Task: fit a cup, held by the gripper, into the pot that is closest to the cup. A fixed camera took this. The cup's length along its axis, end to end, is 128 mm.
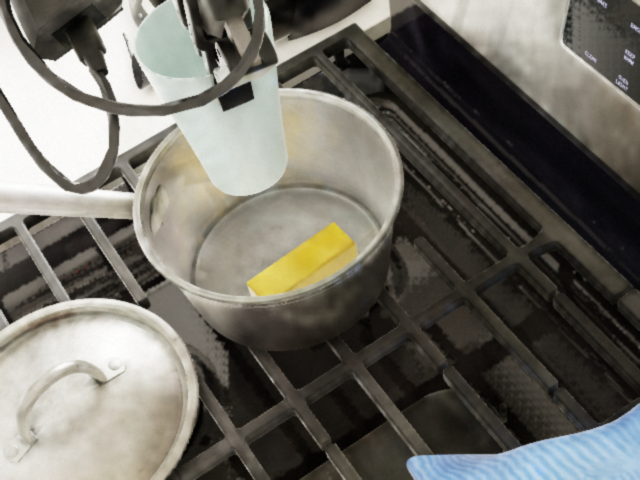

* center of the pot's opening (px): (266, 187)
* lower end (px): (249, 167)
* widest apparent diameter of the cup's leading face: 78 px
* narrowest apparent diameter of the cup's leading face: 55 px
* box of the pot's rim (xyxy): [140, 93, 395, 296]
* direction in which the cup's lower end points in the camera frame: [0.19, 0.62, 0.76]
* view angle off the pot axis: 40.2°
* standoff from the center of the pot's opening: 2.7 mm
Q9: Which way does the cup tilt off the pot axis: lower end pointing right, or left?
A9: right
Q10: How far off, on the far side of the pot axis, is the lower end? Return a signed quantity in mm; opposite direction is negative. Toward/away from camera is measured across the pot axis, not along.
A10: 20.9
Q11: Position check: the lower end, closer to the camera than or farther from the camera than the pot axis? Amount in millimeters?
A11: 20.9 mm farther
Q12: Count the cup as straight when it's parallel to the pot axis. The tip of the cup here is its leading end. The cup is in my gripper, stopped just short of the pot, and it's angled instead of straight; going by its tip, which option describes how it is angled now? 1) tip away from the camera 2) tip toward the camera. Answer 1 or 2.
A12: 2
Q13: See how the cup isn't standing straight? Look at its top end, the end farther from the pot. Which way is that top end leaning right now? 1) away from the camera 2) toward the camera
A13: 1
